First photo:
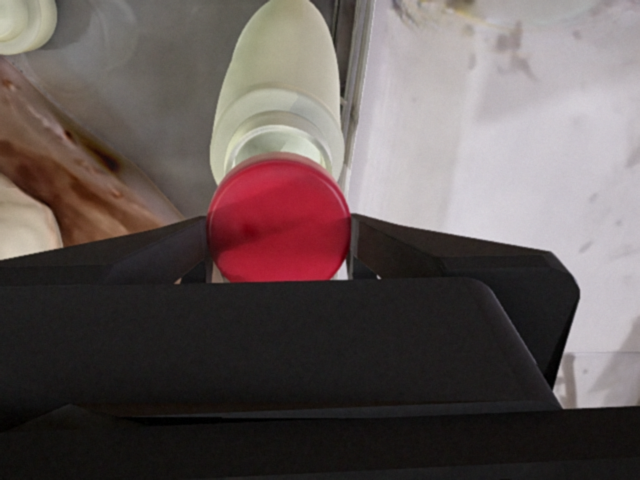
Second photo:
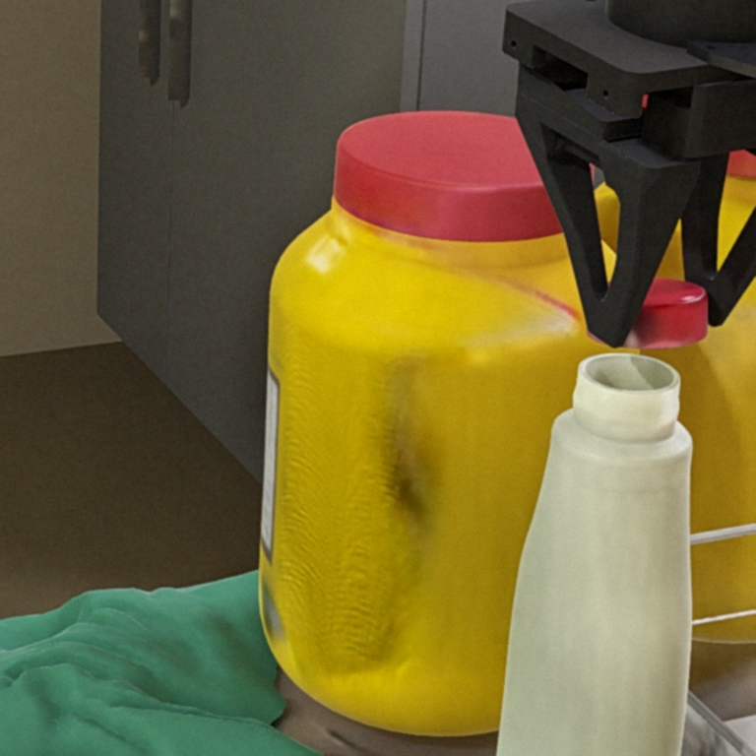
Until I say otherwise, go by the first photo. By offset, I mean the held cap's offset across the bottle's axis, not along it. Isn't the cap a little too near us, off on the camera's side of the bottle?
No
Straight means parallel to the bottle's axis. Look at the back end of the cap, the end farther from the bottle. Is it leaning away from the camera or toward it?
Toward it
